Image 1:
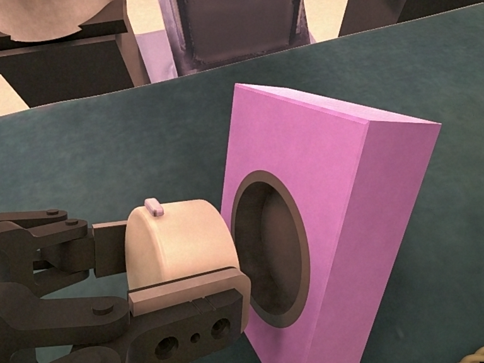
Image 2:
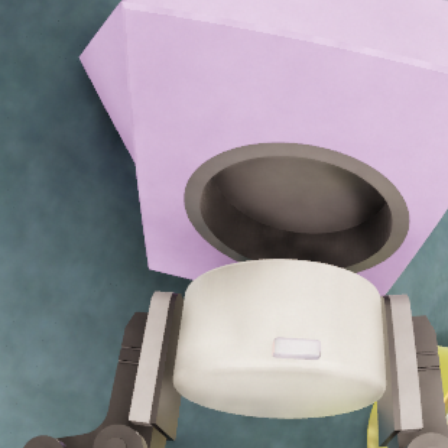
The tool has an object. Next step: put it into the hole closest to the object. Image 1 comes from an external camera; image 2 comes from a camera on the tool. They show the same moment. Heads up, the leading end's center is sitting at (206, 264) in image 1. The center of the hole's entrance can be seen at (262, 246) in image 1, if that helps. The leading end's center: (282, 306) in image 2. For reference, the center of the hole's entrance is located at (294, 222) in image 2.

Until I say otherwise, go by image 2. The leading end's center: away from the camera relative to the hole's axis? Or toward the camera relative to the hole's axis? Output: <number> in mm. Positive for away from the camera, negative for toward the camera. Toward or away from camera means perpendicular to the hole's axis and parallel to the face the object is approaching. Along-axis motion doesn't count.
4.0
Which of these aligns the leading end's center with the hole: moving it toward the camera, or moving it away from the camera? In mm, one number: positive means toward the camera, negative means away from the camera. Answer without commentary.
4.0
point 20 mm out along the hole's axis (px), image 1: (220, 252)
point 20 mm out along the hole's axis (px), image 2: (285, 280)
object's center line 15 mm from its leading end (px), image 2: (280, 356)
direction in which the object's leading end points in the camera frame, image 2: [0.06, -0.72, 0.69]
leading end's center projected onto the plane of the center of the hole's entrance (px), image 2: (295, 230)
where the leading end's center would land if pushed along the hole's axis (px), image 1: (261, 254)
